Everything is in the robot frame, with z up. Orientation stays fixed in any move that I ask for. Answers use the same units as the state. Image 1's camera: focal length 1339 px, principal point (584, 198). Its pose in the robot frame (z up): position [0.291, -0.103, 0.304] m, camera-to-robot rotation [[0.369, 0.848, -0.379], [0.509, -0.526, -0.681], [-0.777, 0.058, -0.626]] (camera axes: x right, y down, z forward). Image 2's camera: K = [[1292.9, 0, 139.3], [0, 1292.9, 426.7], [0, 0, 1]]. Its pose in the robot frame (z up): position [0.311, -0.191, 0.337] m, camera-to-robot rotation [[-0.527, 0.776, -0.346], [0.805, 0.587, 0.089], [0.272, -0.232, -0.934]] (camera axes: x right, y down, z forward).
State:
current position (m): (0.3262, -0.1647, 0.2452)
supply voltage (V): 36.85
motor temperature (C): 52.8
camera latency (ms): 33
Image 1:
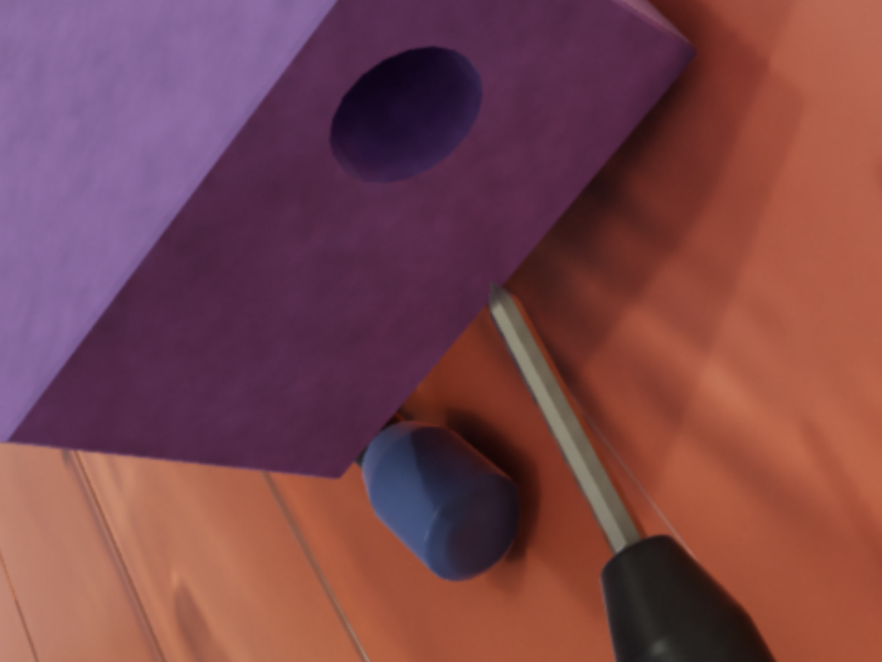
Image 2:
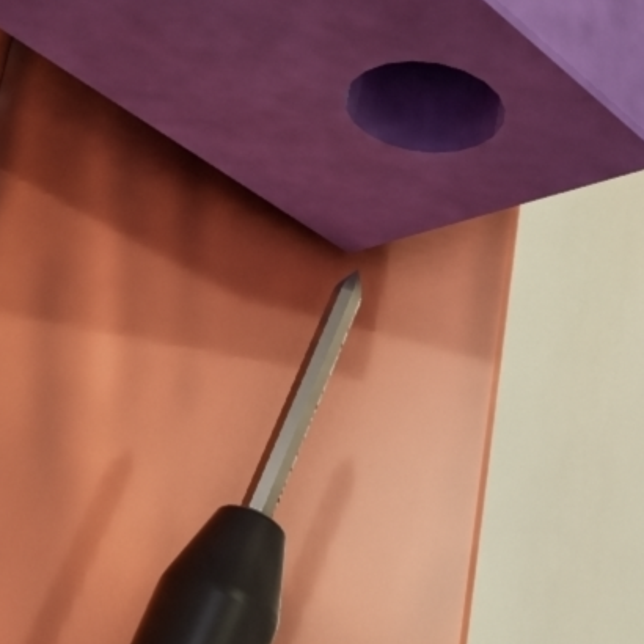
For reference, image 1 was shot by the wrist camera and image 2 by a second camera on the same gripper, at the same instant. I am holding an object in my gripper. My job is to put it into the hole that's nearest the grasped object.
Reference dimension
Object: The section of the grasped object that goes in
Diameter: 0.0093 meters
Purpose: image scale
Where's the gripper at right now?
(0.3262, -0.1647, 0.2452)
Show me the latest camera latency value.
33 ms
